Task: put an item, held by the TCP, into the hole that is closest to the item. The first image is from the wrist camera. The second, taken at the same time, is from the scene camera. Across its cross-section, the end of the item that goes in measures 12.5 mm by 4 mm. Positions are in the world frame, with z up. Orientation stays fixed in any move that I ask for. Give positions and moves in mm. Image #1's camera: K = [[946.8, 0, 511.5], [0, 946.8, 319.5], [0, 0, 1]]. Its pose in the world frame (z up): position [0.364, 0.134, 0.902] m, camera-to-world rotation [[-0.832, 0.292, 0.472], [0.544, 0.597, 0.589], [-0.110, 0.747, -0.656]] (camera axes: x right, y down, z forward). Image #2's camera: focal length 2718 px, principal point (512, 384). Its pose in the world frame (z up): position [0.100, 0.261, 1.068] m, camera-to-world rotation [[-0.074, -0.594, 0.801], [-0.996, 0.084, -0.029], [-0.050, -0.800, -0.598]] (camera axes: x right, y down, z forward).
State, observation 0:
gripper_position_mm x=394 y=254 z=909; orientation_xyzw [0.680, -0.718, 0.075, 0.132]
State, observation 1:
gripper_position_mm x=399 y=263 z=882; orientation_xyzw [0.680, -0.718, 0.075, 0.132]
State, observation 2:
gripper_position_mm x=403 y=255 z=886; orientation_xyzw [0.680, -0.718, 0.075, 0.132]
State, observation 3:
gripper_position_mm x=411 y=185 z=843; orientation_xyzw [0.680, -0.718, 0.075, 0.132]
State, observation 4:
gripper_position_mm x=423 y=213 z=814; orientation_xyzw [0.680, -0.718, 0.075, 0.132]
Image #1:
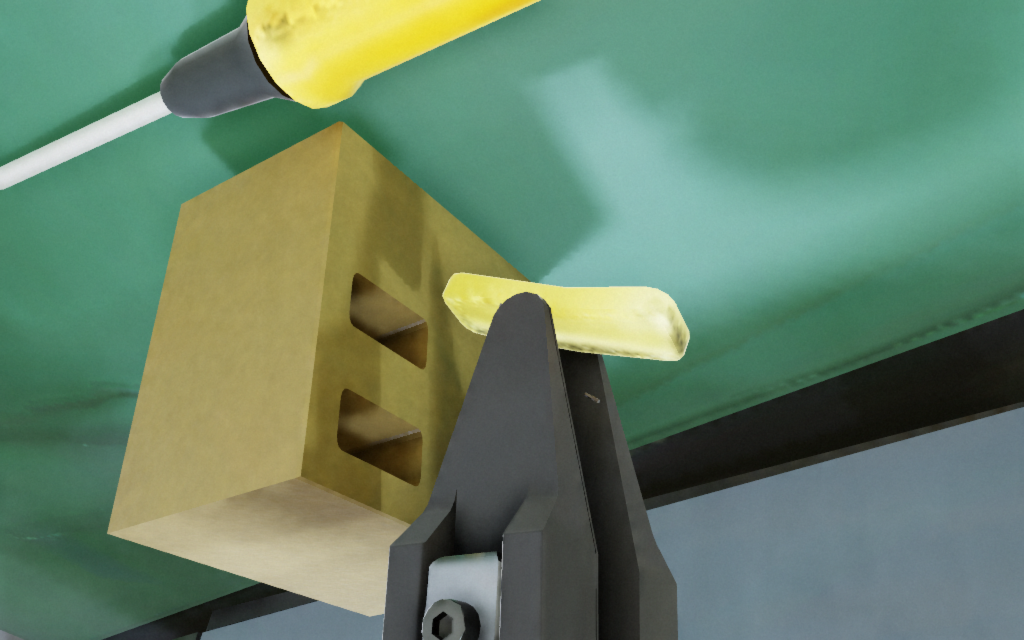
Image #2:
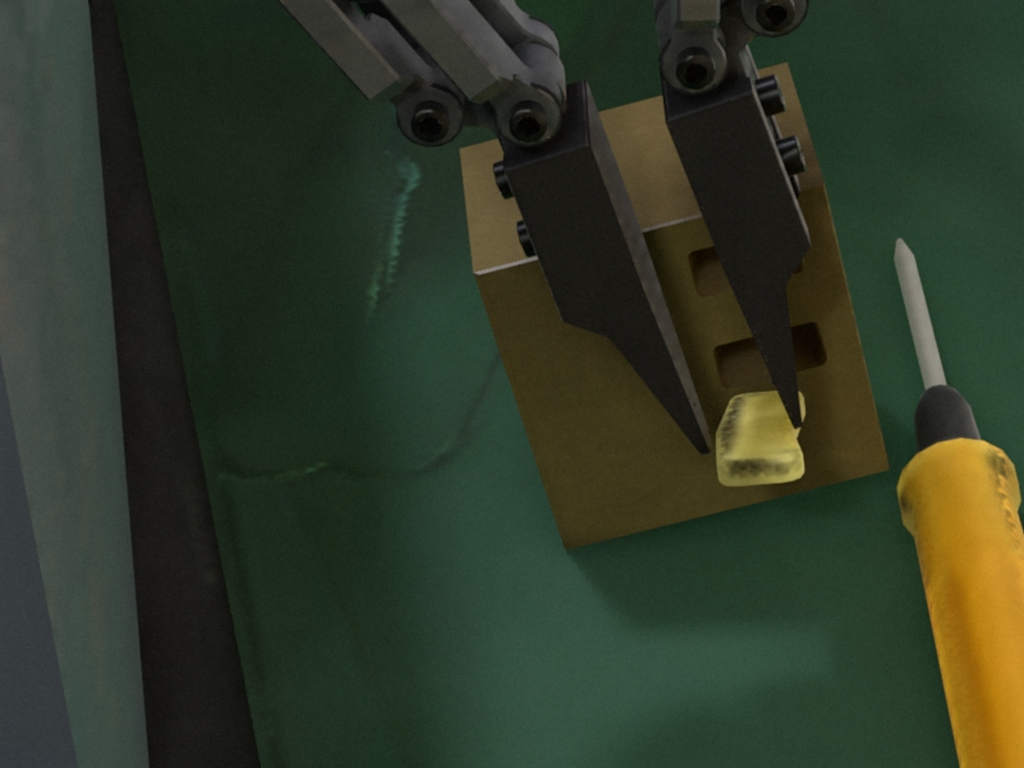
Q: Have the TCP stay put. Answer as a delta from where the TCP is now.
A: x=0 y=0 z=0
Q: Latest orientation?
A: [0.680, -0.718, 0.075, 0.132]
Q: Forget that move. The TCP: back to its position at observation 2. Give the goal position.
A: x=403 y=255 z=886
